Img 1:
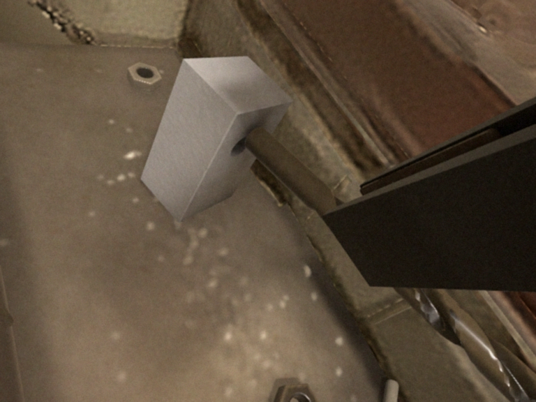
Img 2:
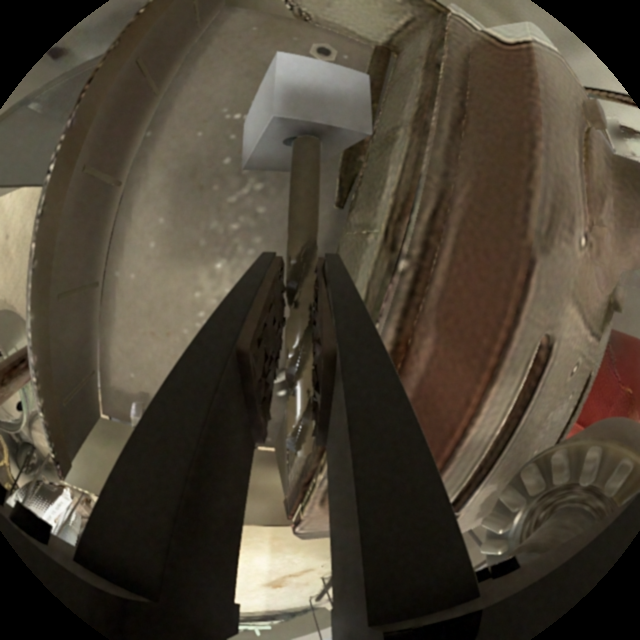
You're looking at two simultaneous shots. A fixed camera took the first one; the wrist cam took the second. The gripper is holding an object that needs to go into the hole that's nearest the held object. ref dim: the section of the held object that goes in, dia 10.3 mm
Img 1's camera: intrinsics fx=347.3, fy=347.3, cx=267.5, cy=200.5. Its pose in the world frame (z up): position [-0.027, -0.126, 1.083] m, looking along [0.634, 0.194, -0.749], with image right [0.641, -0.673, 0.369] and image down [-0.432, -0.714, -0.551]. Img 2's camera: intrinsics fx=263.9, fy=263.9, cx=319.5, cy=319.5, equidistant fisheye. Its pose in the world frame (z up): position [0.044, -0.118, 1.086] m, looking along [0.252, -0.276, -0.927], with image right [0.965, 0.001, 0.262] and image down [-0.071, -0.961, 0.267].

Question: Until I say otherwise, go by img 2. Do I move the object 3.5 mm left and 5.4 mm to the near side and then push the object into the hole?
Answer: Not yet. That move goes the wrong way. Tilt the object's tail end 2° right and 7° to the far side, pivoting on its leading end. Shift the object 3.5 mm left and 5.4 mm to the far side. Then push it straight in.
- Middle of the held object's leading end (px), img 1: x=253, y=136
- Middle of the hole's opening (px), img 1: x=241, y=146
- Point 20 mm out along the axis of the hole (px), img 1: x=276, y=182
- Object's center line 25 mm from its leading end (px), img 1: x=299, y=180
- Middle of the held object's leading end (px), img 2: x=307, y=141
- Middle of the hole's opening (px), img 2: x=297, y=142
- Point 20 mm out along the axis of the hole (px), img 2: x=296, y=190
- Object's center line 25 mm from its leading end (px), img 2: x=303, y=204
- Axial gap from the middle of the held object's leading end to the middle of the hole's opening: 1.9 mm
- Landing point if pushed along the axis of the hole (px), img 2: x=307, y=136
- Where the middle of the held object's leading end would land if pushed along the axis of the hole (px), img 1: x=250, y=133
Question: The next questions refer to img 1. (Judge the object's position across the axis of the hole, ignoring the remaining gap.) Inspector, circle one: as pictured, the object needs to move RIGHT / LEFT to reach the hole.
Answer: Left
